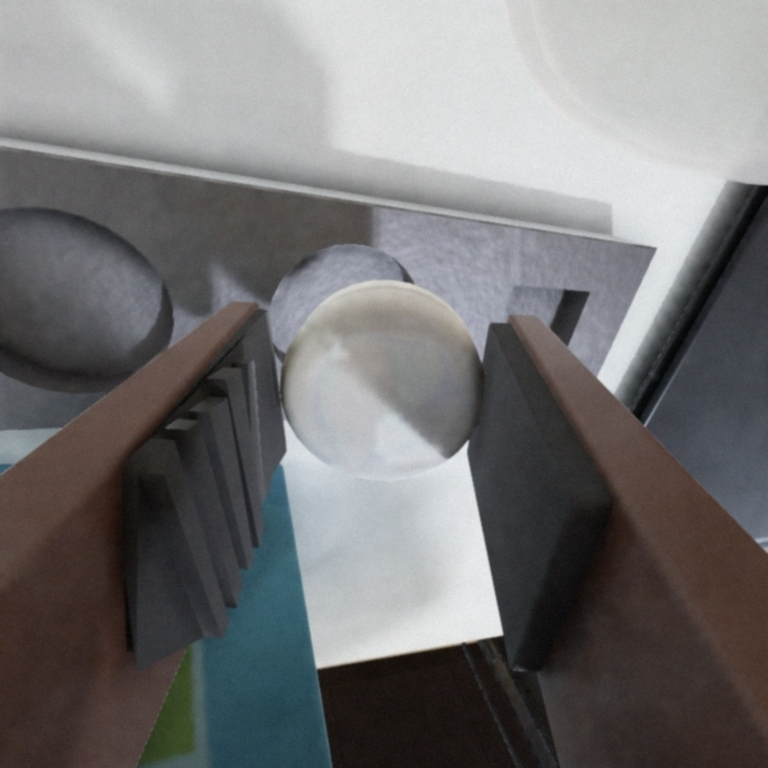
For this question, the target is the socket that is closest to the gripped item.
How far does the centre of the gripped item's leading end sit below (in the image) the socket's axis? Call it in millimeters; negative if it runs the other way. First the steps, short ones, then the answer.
Leading end at x=384, y=370, socket at x=348, y=324
Gap along the axis ≈ 29.1 mm
Pushed straight in, it lands at x=346, y=312
Its miss has a component of 12.2 px toward the top of the picture
Scale that way ≈ 3.98 px/mm
Offset = 12.2 / 3.98 = 3.1 mm
Answer: -3.1
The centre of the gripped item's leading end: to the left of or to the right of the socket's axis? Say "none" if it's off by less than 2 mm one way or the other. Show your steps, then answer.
Leading end at x=384, y=370, socket at x=348, y=324
Gap along the axis ≈ 29.1 mm
Pushed straight in, it lands at x=346, y=312
Its miss has a component of 1.6 px to the left
Scale that way ≈ 4.17 px/mm
Offset = 1.6 / 4.17 = 0.4 mm
Answer: none
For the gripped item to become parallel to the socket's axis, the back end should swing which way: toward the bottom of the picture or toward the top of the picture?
Down
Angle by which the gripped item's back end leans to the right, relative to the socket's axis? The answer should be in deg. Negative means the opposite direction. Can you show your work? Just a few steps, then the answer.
Leading end at x=384, y=370
10 mm back along its center line: x=382, y=394
If it were straight, that would be at x=403, y=400
The difference has a component of 20.8 px to the left
At about 6.19 px/mm, that's 20.8 / 6.19 = 3.4 mm
Its back end leans asin(3.4 / 10) = 20° that way, so its leading end points to the right
Answer: -20
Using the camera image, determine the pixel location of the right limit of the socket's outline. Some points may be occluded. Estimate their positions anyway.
x=420, y=315
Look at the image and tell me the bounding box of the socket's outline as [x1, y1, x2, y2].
[268, 243, 420, 390]
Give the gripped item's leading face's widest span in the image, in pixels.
181 px
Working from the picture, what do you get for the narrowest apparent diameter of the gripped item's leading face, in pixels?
168 px
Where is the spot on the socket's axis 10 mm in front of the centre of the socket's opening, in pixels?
x=359, y=341
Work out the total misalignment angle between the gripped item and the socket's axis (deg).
21 deg
